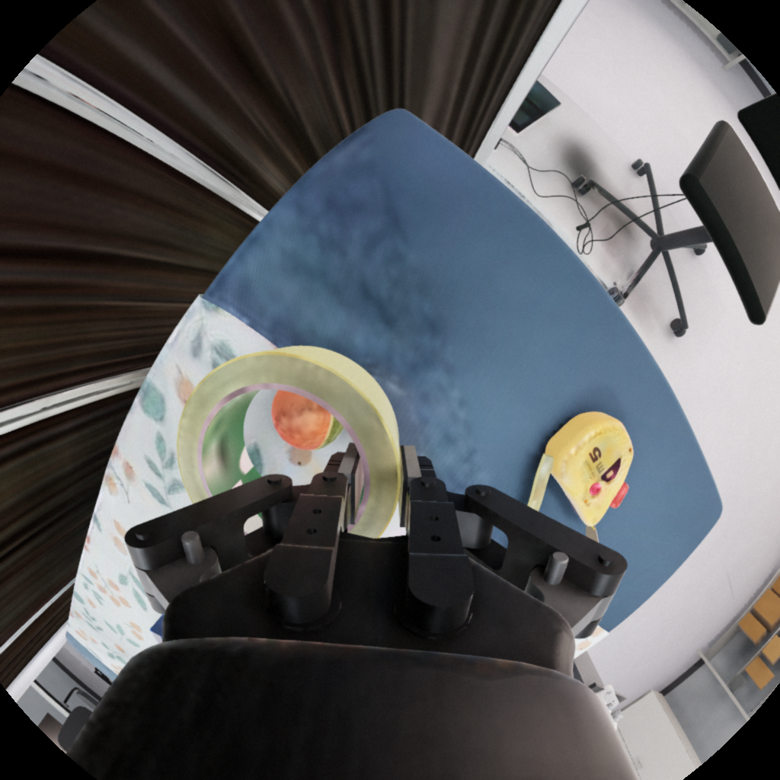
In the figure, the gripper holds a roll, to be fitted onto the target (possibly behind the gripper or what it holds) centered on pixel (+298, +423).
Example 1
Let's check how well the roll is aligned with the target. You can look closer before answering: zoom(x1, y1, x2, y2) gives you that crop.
zoom(190, 360, 430, 600)
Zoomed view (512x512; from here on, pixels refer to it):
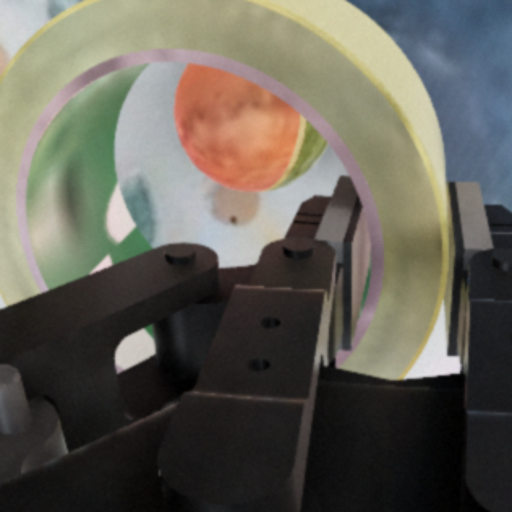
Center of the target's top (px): [231, 134]
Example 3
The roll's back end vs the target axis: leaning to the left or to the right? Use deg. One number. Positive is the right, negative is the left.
0
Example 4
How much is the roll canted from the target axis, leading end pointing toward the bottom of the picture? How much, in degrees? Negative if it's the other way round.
1
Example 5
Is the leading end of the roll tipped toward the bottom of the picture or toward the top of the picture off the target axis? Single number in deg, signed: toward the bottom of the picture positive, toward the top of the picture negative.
1
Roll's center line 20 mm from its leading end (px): [222, 199]
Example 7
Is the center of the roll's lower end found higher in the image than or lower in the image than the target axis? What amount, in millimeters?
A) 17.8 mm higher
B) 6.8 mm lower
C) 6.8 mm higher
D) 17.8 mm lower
B
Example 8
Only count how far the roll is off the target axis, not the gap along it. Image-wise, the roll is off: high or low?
Low
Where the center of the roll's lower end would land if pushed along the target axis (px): [253, 158]
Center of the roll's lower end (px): [244, 171]
